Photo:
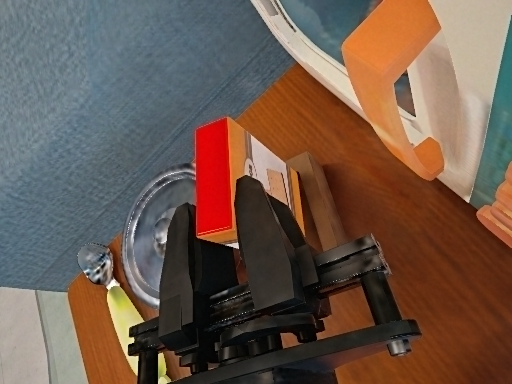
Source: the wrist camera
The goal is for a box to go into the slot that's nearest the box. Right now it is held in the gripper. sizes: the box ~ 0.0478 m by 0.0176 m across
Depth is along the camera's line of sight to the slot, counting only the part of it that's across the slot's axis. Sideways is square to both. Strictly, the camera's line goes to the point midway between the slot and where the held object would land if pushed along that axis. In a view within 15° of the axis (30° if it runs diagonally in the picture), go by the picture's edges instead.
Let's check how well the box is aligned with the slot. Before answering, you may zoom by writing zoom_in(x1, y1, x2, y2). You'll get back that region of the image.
zoom_in(190, 130, 350, 290)
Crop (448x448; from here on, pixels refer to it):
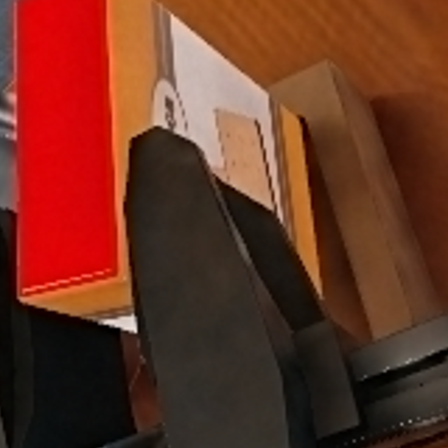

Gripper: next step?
Turn the box 9° counterclockwise, as seen from its rear end. Shift the box 2.1 mm to the near side. Then slide it straight in.

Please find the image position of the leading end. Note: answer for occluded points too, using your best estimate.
(276, 237)

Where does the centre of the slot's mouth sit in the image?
(290, 243)

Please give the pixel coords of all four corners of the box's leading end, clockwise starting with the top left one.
(227, 140), (302, 119), (331, 348), (248, 362)

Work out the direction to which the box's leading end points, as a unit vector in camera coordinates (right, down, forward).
[0.49, 0.27, 0.83]

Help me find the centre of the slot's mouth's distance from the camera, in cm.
19.3 cm

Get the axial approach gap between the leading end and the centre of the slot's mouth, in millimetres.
2.8

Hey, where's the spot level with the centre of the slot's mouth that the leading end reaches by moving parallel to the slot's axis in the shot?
(281, 240)
